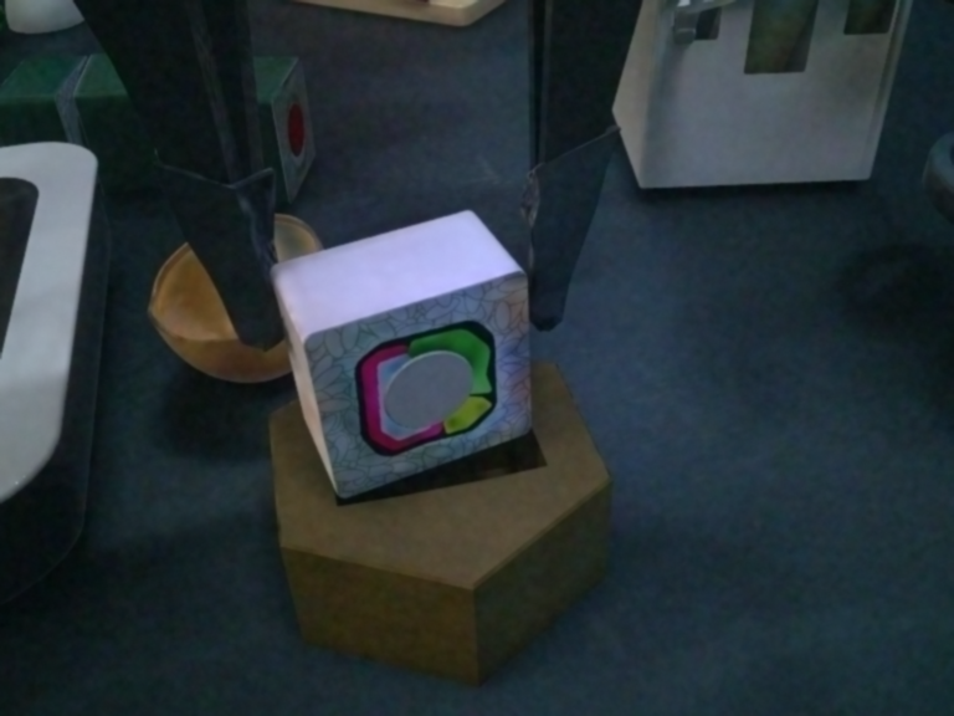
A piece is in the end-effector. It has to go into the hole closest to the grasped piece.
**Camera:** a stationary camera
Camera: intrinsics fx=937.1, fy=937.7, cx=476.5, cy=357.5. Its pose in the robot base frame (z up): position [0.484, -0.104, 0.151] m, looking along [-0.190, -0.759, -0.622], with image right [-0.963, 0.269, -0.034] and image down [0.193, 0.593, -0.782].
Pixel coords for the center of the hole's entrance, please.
(432, 443)
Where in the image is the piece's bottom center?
(417, 428)
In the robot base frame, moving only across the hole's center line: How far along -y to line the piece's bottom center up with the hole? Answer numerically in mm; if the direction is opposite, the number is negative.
0
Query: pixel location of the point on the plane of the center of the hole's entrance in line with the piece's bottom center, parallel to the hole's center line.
(418, 444)
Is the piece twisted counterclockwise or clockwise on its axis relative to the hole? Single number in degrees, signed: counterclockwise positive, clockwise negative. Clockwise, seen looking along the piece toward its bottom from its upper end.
10
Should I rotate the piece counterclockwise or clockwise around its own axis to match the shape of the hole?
clockwise
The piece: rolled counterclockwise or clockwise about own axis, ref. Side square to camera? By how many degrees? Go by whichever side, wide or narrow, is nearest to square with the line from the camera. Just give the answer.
counterclockwise, 15°
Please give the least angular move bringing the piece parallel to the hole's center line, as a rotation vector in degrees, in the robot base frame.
[2, -2, 0]
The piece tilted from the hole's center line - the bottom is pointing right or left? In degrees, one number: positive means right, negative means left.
1
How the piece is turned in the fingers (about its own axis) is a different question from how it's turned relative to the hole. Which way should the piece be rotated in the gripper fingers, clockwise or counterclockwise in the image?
Clockwise
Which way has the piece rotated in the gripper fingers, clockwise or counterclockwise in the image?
Counterclockwise
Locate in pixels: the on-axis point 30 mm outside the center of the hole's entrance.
(420, 314)
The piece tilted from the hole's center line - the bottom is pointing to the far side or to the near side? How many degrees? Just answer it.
far side, 2°
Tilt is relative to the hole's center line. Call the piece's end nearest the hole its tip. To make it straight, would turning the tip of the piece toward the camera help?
Yes
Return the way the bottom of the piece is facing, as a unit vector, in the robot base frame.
[-0.03, -0.03, -1.00]
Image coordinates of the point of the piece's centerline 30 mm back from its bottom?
(399, 298)
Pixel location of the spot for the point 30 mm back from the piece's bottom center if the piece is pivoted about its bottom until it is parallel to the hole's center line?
(403, 295)
